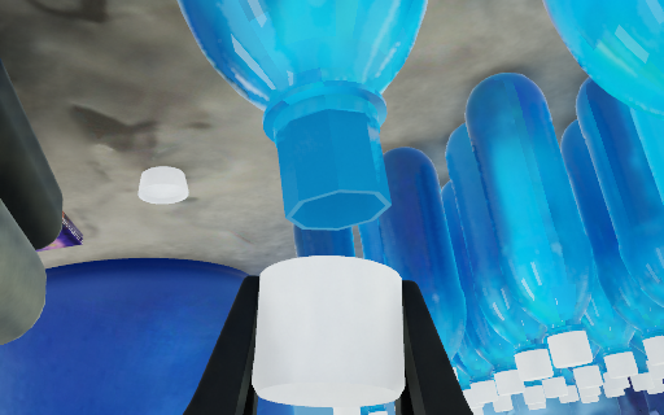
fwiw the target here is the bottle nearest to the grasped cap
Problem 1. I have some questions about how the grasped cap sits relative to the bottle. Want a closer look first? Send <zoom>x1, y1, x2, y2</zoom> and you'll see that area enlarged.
<zoom>110, 15, 510, 415</zoom>
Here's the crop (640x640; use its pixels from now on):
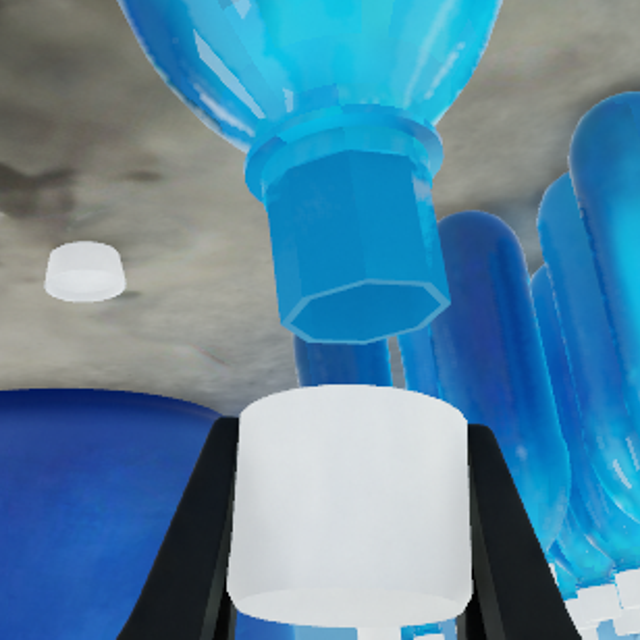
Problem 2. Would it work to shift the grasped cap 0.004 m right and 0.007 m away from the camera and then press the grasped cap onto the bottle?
Not yet. Tilt the grasped cap's tail end 8° right and 4° away from the camera, pivoting on its leading end. Then make that move, and slide it straight on.
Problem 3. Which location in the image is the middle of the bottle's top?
x=366, y=314
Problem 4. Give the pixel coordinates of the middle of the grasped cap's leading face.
x=352, y=427
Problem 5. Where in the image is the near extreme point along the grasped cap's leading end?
x=346, y=384
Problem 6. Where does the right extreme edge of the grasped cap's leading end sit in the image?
x=467, y=426
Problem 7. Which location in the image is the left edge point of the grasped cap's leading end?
x=239, y=427
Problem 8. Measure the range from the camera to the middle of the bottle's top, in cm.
15.1 cm
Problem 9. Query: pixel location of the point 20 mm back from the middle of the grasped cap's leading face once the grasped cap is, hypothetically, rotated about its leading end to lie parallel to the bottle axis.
x=373, y=577
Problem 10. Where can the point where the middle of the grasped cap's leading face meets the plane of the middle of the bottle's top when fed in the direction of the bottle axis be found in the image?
x=335, y=300
